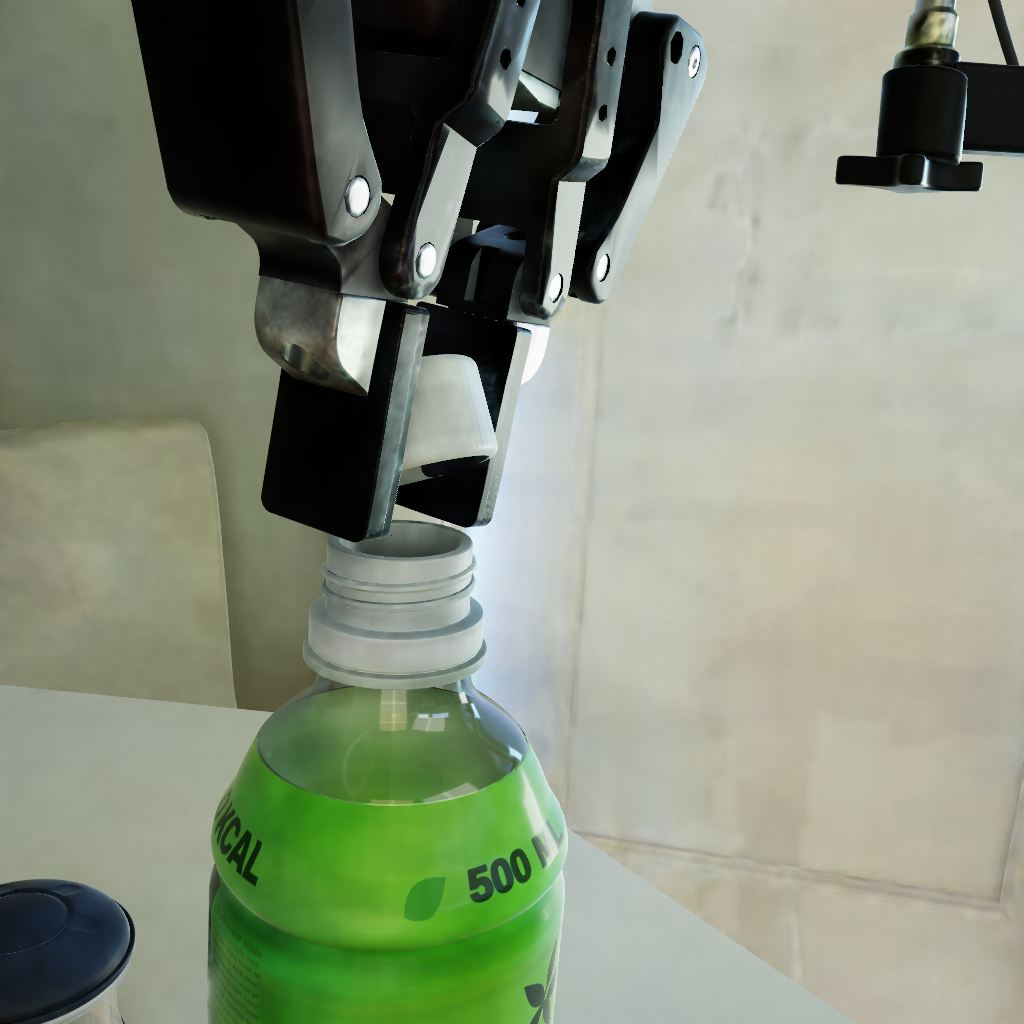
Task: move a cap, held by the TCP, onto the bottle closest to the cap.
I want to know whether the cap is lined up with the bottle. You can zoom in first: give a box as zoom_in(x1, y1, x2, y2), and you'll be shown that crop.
zoom_in(310, 360, 580, 630)
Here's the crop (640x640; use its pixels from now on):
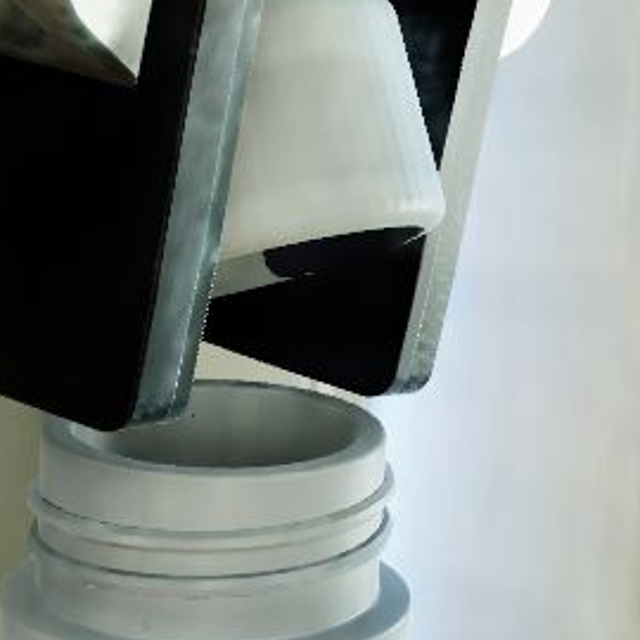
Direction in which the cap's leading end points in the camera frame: [0.24, 0.97, -0.04]
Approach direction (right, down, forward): [-0.05, 0.96, 0.26]

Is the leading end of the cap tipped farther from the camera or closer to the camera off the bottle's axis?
Closer

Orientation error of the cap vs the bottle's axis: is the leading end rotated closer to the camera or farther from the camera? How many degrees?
Closer, 19°

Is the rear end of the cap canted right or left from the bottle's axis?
Left

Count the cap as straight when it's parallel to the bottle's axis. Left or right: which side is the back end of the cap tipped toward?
Left
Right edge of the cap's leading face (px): (448, 225)
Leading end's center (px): (248, 272)
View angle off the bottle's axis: 73°
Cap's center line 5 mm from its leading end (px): (232, 205)
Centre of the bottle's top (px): (215, 423)
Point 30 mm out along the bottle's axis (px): (227, 14)

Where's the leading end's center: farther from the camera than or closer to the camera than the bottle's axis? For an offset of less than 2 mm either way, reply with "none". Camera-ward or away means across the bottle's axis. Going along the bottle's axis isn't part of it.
none

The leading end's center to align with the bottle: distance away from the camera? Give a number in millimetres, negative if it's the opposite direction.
0.3

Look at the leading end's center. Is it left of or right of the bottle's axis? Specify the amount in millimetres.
Right, 2.1 mm

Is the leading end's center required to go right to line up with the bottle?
No
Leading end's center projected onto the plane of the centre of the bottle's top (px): (243, 425)
